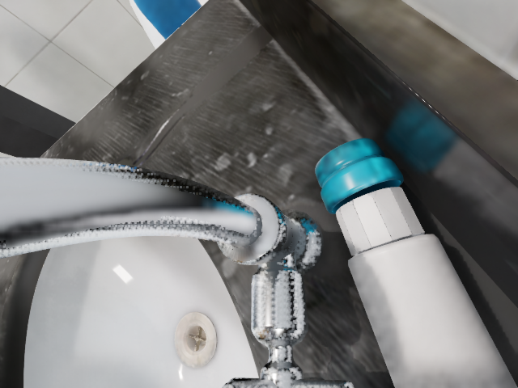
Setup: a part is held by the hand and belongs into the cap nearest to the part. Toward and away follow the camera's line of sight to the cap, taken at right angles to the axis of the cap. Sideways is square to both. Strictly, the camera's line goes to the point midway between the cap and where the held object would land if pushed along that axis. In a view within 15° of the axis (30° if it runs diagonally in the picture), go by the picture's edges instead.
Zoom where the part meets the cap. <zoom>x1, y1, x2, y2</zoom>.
<zoom>240, 118, 510, 388</zoom>
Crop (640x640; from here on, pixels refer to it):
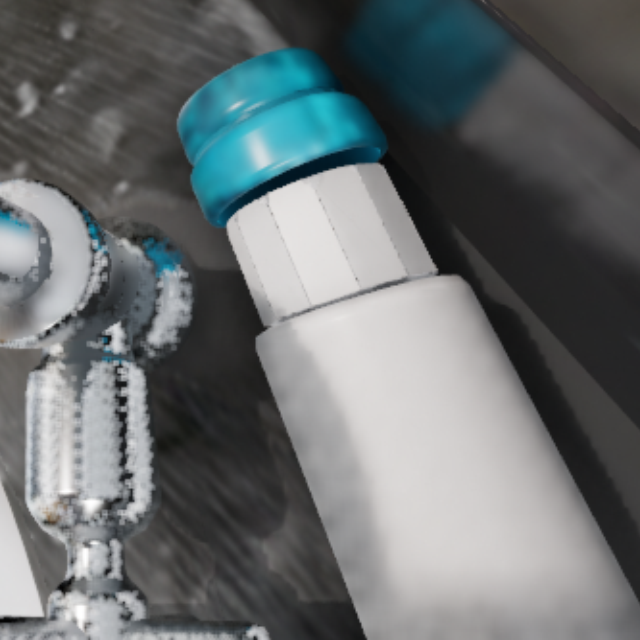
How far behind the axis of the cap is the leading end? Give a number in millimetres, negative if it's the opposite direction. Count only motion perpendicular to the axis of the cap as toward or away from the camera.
0.3
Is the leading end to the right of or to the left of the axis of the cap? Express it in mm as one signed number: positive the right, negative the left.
0.2
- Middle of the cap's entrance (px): (296, 189)
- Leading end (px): (303, 199)
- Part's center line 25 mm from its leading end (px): (355, 314)
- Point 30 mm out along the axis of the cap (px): (367, 324)
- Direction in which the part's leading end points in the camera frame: [-0.25, -0.89, 0.38]
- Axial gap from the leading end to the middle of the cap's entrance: 2.5 mm
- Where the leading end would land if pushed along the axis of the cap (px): (297, 189)
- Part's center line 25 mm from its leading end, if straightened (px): (362, 312)
